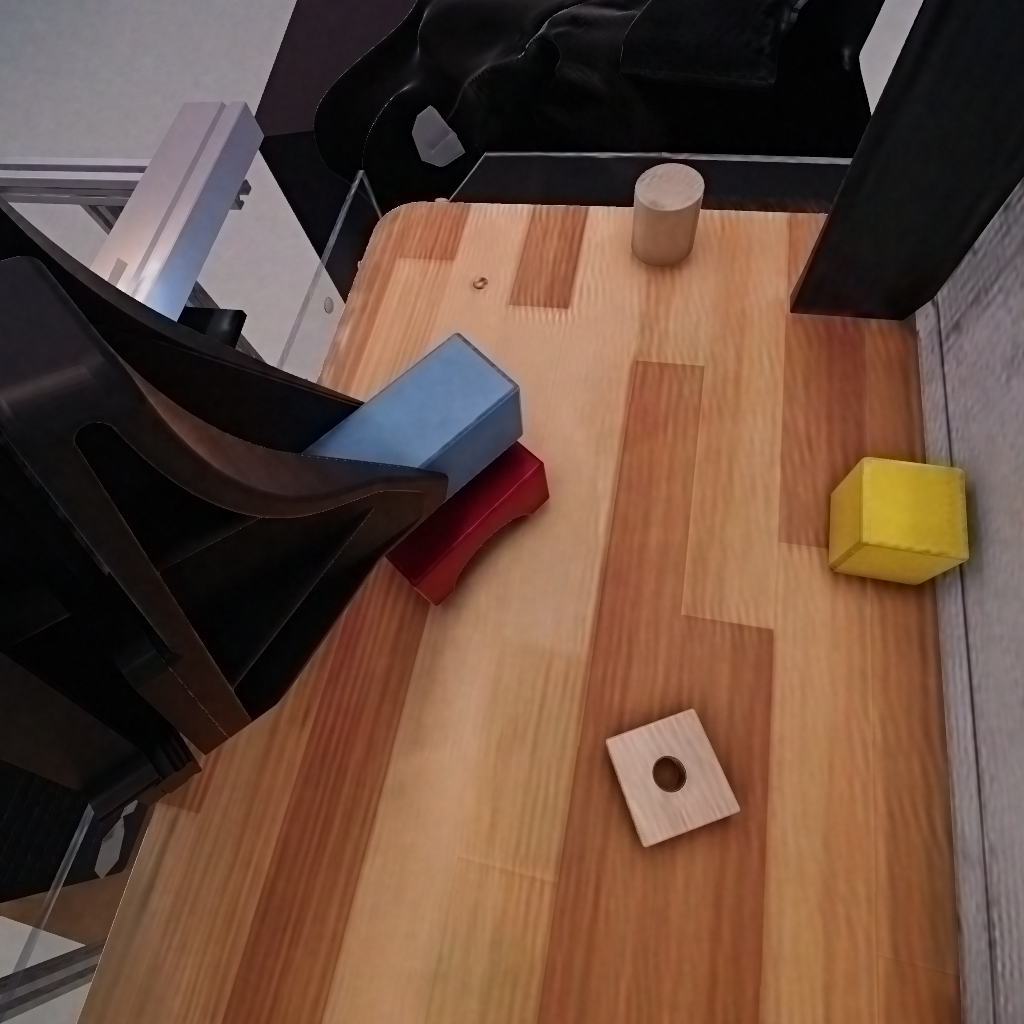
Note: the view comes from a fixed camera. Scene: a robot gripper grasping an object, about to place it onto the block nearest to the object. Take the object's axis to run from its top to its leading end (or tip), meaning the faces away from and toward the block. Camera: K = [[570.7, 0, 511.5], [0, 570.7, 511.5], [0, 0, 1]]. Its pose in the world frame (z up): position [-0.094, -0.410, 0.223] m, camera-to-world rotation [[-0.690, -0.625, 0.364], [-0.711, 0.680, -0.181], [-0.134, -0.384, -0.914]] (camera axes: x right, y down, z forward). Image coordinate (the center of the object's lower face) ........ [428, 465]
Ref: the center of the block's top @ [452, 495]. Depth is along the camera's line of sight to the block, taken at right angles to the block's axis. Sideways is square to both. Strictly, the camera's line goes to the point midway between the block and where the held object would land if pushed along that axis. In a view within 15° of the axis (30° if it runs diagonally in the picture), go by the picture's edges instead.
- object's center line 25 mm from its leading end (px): [410, 427]
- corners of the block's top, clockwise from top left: [358, 528], [486, 413], [545, 462], [413, 587]
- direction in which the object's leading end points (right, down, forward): [0.07, 0.36, 0.93]
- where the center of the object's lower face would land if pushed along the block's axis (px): [438, 482]
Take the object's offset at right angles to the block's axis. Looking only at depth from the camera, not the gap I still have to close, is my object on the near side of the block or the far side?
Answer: It's on the far side.
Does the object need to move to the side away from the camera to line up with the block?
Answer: No
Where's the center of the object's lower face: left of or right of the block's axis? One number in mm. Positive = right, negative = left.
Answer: -1.9
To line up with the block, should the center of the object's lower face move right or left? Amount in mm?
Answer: right, 1.9 mm
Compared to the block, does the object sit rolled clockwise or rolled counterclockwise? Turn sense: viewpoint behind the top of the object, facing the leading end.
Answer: clockwise
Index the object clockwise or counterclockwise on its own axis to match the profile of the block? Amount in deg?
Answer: counterclockwise, 2°
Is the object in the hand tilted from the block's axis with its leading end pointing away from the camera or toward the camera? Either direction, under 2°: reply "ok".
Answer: away
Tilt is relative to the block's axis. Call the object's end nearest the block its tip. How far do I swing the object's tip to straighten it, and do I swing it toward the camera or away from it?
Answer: 3°, toward the camera
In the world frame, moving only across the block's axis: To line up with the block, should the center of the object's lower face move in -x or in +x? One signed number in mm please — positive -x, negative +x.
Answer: +7.1
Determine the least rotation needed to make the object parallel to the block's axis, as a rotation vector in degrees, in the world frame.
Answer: [-2, 4, 0]
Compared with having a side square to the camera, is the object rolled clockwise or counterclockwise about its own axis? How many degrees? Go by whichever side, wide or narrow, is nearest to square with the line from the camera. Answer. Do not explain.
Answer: counterclockwise, 17°
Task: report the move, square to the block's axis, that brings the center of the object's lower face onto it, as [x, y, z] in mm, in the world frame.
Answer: [-7.1, -0.1, 0.0]
